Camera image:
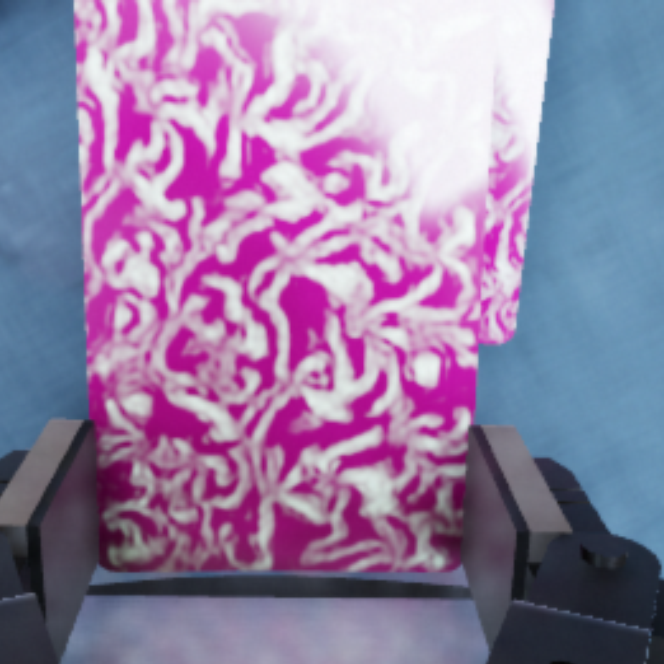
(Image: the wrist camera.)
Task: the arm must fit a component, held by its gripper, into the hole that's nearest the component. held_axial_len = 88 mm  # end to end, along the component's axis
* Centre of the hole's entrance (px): (279, 586)
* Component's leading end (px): (280, 571)
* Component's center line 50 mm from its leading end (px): (283, 248)
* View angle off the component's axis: 65 degrees
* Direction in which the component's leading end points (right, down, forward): [-0.01, 0.97, 0.24]
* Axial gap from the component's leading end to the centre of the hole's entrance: 5 mm
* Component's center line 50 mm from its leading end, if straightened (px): (284, 254)
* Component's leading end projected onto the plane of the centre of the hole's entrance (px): (280, 601)
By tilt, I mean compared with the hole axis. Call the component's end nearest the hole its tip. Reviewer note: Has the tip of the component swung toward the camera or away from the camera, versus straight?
The tip has swung 6° toward the camera.
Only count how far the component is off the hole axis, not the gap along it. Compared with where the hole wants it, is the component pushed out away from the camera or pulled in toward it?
Pulled in
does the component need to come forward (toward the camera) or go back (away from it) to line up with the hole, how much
back, 4 mm
